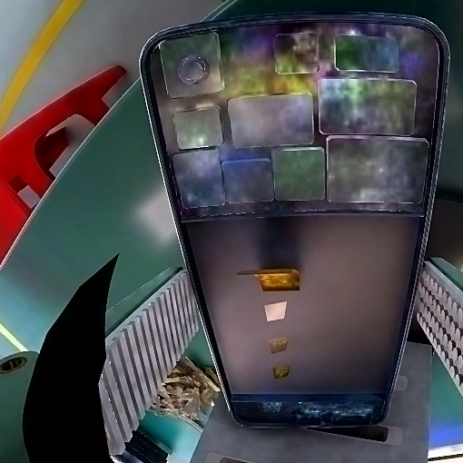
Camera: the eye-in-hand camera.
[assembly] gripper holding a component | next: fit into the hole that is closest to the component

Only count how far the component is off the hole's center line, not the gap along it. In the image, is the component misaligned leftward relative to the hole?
Yes
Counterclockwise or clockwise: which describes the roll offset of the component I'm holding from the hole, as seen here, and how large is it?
Counterclockwise, 12°.
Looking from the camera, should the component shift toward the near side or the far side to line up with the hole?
Far side
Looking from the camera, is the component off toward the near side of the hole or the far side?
Near side
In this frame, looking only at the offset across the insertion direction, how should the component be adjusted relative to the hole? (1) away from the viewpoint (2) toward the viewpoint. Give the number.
1
